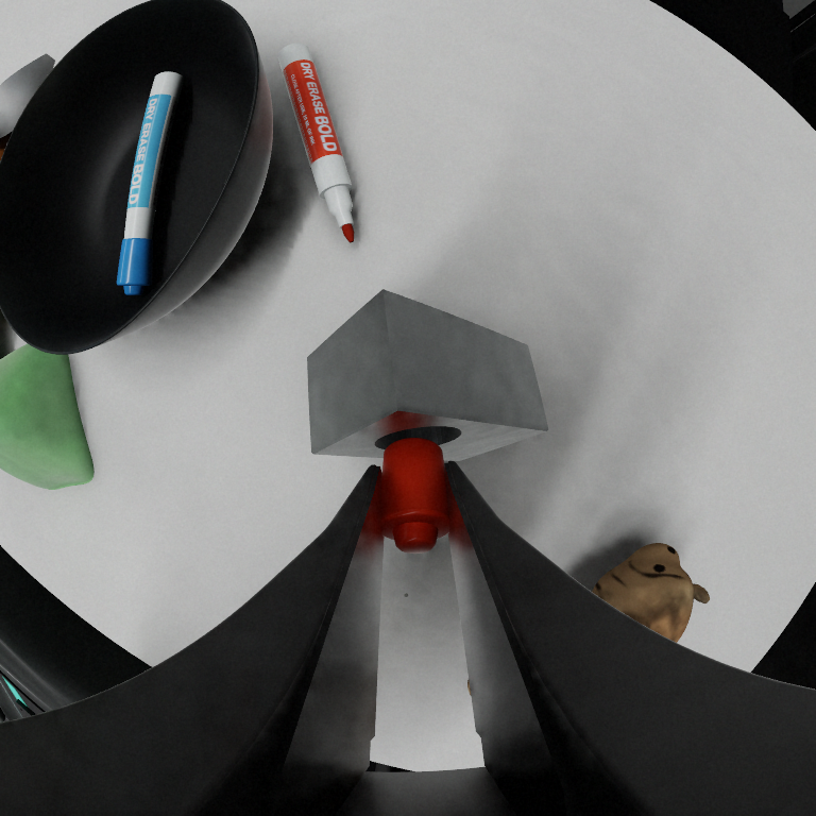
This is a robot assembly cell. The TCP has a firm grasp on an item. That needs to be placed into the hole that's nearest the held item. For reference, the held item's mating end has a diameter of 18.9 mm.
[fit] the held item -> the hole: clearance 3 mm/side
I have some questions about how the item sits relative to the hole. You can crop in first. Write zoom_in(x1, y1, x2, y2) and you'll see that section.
zoom_in(300, 390, 520, 610)
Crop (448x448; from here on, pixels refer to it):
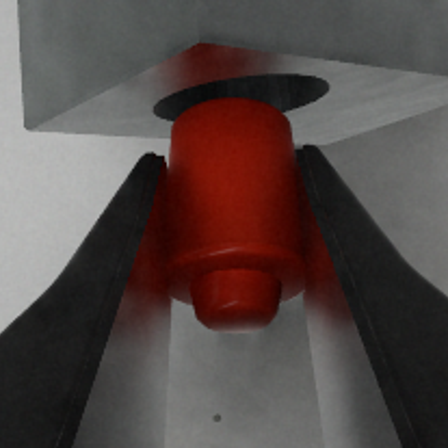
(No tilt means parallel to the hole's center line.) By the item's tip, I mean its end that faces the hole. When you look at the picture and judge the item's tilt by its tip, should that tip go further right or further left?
The tip should go further left.
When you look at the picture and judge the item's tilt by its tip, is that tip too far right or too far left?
The tip is too far right.
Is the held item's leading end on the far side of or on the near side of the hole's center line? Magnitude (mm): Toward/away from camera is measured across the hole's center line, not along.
2 mm to the far side
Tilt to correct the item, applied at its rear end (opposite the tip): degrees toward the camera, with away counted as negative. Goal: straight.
-22°
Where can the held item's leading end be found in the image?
(231, 131)
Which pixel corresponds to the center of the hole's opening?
(241, 100)
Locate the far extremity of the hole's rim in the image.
(243, 120)
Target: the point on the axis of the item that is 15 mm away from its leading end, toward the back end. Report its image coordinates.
(234, 226)
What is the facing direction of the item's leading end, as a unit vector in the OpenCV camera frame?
[-0.02, -0.77, 0.64]
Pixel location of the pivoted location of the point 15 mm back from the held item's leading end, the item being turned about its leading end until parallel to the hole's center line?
(245, 236)
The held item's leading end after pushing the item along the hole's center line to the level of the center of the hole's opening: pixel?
(227, 105)
